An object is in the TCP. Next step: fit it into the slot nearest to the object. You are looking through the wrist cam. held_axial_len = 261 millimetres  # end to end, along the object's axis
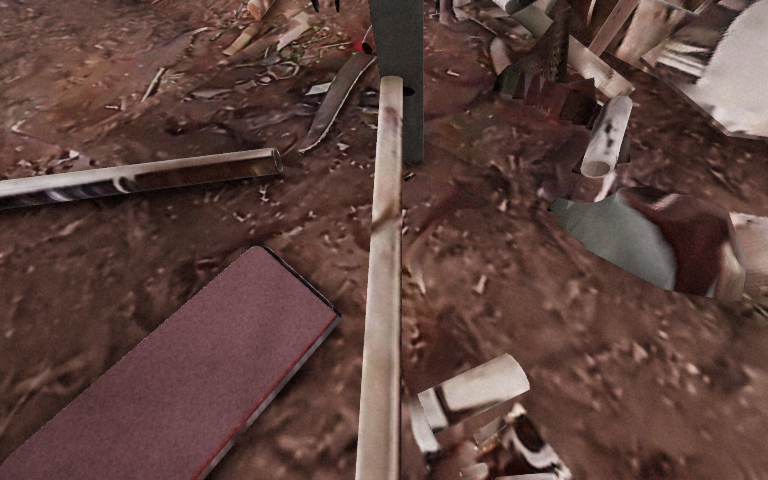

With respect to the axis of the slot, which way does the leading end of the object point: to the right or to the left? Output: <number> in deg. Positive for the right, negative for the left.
0
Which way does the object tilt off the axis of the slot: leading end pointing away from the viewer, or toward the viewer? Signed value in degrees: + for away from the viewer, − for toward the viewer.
0
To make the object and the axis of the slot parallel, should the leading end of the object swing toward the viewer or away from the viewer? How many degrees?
0 degrees
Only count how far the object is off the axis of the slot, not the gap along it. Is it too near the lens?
Yes
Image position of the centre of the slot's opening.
[402, 91]
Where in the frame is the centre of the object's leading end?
[391, 78]
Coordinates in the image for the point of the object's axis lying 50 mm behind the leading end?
[389, 134]
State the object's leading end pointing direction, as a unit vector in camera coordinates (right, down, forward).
[0.03, -0.90, 0.44]
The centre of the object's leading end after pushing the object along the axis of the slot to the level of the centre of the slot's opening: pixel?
[391, 77]
